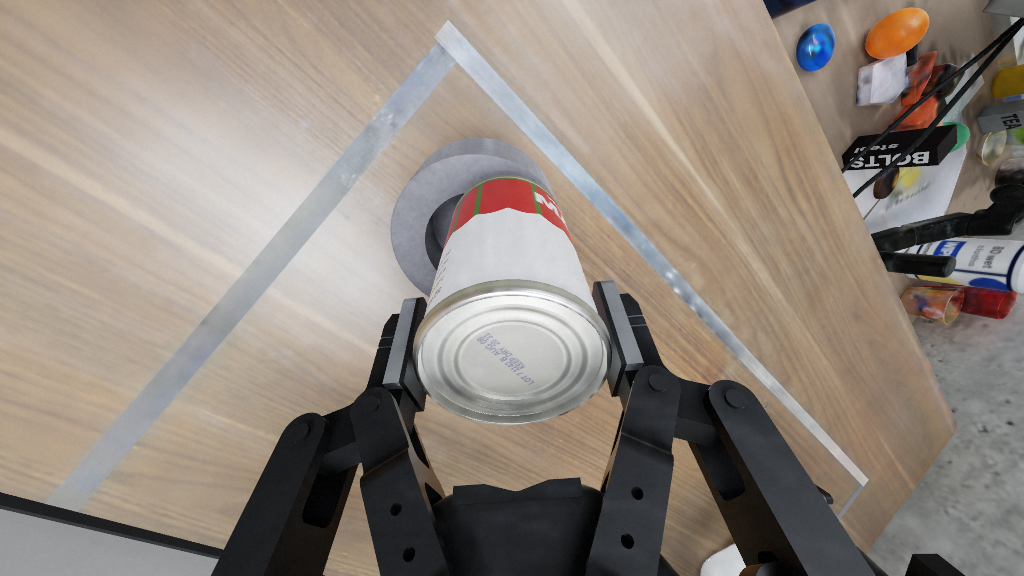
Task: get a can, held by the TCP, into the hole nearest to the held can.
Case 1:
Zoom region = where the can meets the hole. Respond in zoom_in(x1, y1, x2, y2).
zoom_in(360, 70, 690, 400)
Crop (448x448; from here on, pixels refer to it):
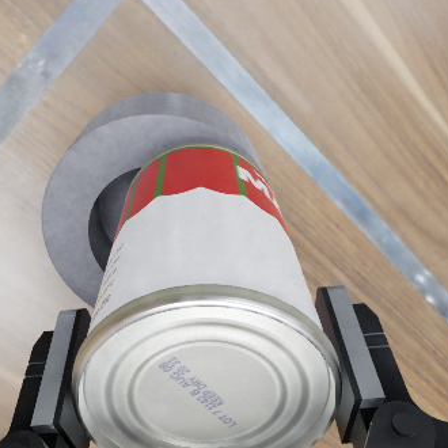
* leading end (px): (201, 220)
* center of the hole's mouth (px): (161, 238)
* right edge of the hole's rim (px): (235, 240)
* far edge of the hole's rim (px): (162, 298)
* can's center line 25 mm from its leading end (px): (202, 249)
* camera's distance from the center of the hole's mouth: 20.9 cm
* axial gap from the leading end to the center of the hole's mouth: 9.7 mm
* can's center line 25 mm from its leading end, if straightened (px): (202, 247)
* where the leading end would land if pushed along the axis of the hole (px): (200, 210)
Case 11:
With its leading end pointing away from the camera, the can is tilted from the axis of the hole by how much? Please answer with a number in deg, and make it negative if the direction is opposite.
-2
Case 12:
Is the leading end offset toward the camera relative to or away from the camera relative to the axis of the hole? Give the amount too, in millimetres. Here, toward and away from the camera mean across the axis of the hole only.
toward, 14.3 mm
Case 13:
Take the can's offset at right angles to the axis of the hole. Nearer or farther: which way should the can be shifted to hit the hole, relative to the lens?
Farther
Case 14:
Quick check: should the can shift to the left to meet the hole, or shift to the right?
It should shift to the left.
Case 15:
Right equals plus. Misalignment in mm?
17.3 mm
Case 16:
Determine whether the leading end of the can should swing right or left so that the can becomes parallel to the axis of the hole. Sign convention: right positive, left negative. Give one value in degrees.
-1
